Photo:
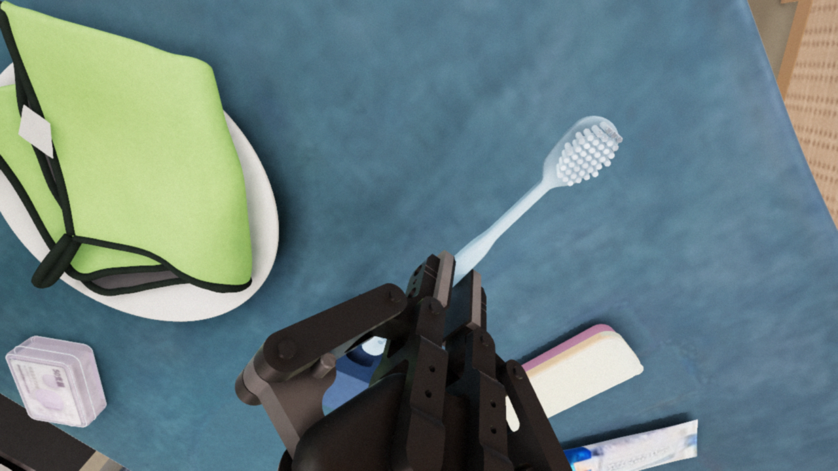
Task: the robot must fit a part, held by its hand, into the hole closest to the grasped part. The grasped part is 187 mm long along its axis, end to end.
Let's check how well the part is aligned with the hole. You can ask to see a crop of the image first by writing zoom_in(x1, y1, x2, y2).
zoom_in(310, 300, 410, 400)
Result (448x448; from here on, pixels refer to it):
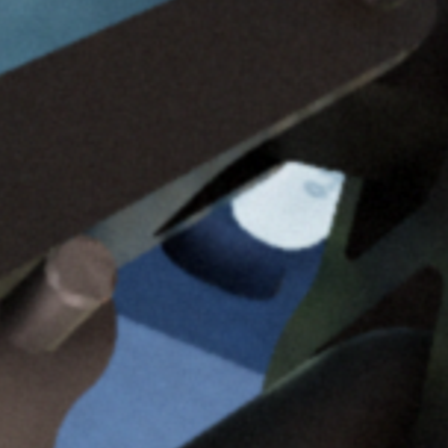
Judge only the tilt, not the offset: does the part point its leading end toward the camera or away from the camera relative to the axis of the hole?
away
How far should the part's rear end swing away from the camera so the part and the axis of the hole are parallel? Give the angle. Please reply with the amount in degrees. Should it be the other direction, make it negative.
10
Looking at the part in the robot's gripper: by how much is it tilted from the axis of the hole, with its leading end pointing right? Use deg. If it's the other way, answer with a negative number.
-14
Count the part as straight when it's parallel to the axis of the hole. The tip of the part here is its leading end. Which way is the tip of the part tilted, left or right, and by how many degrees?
Left, 14 degrees
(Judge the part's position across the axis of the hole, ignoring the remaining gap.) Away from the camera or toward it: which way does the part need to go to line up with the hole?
away
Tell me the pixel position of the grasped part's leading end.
(254, 229)
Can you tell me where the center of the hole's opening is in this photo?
(223, 255)
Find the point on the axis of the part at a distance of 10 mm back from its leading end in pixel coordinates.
(290, 197)
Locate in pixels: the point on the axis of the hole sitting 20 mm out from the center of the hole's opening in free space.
(273, 163)
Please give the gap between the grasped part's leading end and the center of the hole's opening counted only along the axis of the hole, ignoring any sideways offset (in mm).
13.8
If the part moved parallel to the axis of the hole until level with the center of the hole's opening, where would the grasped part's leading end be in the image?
(219, 293)
